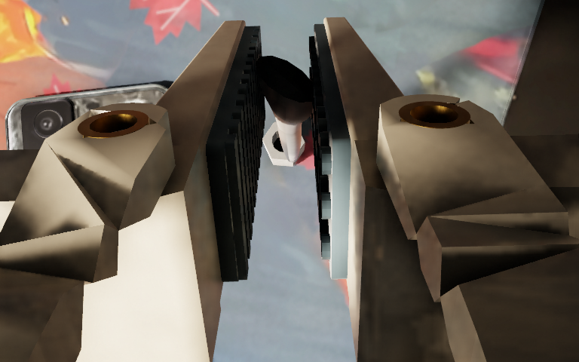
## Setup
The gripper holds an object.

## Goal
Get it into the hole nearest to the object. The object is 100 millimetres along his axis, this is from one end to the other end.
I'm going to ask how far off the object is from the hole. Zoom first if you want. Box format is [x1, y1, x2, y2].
[220, 100, 350, 230]
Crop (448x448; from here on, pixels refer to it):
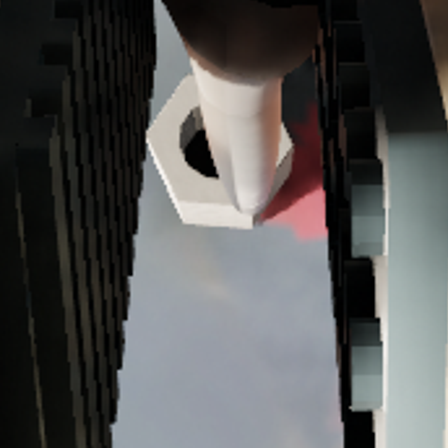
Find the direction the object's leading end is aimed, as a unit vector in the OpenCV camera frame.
[0.02, 0.09, 1.00]
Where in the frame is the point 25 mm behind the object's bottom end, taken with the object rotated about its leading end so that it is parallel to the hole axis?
(248, 160)
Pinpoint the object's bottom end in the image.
(248, 198)
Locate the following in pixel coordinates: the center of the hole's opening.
(219, 139)
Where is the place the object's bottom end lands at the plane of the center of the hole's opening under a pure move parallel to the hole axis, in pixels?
(249, 219)
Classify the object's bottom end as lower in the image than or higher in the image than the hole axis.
Lower
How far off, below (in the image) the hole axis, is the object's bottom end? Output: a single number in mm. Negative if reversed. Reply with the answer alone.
+9.3
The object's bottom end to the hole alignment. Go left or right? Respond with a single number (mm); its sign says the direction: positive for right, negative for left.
-3.4
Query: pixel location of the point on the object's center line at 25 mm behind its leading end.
(245, 161)
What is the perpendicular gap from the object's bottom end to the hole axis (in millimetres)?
9.9
